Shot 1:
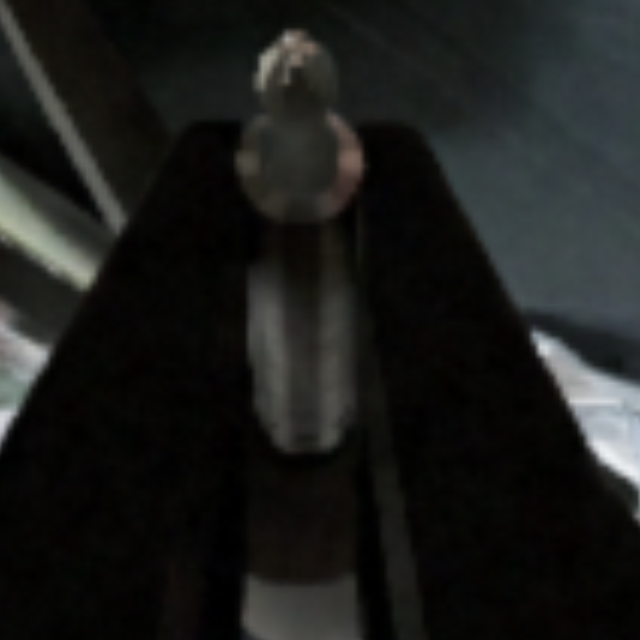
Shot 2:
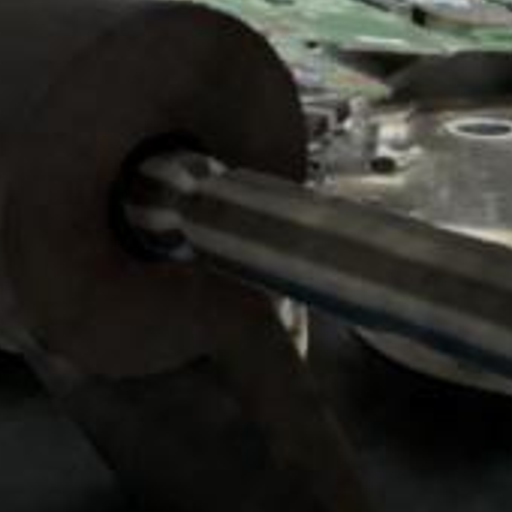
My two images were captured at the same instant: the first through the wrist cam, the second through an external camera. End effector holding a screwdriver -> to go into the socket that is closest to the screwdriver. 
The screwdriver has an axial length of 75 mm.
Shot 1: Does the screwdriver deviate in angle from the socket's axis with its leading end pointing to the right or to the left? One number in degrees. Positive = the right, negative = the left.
-3

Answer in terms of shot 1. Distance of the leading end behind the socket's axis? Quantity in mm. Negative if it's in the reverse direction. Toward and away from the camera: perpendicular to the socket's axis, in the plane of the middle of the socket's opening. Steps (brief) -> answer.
Shot 1: leading end at (305, 410), socket at (298, 408)
Shot 2: leading end at (160, 197), socket at (163, 197)
Let g be the gap along the axis, d the offset away from shot 1's camera, and s the offset to the right in shot 1
s ≈ 0.6 mm
In shot 1 it looks -0.3 mm out along the axis: 0.28 g + 0.96 d - 0.01 s = -0.3
In shot 2 it looks -0.3 mm out along the axis: 0.65 g + 0.53 d - 0.55 s = -0.3
Solving: g = 0.4 mm, d = -0.4 mm
Final answer: -0.4

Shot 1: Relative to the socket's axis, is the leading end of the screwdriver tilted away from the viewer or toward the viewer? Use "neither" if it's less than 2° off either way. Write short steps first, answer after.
Leading end at (305, 410)
50 mm back along its center line: (300, 230)
If it were straight, that would be at (236, 173)
The difference has a component of 70.6 px toward the viewer
At about 16.53 px/mm, that's 70.6 / 16.53 = 4.3 mm
Its back end leans asin(4.3 / 50) = 5° that way, so its leading end points away from the viewer
Final answer: Away

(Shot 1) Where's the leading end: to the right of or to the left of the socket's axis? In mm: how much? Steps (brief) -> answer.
Leading end at (305, 410), socket at (298, 408)
Gap along the axis ≈ 0.4 mm
Pushed straight in, it lands at (305, 411)
Its miss has a component of 6.6 px to the right
Scale that way ≈ 12.02 px/mm
Offset = 6.6 / 12.02 = 0.5 mm
Final answer: 0.5 mm right
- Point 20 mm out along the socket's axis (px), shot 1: (275, 335)
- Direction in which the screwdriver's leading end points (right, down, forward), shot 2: [-0.42, -0.26, 0.87]
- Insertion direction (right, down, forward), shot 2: [-0.49, -0.31, 0.82]
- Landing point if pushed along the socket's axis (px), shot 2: (156, 196)
